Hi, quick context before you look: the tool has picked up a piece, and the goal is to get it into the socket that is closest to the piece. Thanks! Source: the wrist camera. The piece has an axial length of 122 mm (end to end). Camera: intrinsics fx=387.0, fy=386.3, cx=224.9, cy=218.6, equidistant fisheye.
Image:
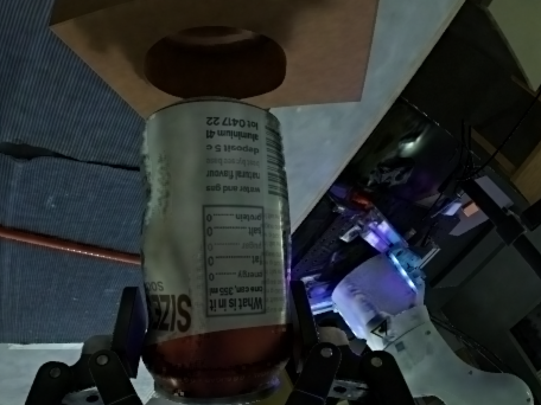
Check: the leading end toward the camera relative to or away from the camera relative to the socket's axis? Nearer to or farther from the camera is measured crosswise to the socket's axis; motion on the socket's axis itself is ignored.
Away

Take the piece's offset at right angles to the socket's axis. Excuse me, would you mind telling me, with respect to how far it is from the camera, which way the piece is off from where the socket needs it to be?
Too far from the camera

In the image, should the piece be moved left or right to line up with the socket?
Right

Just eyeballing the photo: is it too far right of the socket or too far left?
It's too far left.

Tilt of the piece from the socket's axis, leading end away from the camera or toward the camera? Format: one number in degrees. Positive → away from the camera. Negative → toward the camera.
-1

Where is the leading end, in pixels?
(215, 119)

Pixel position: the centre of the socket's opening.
(217, 70)

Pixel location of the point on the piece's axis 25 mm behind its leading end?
(215, 170)

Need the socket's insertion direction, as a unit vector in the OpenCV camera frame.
[-0.02, -0.98, 0.18]

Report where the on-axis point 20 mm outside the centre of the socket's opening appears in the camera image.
(218, 106)

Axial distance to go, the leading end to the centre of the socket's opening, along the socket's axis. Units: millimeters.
23.4 mm

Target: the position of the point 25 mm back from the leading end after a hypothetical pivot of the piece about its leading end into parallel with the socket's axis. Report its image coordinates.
(215, 169)
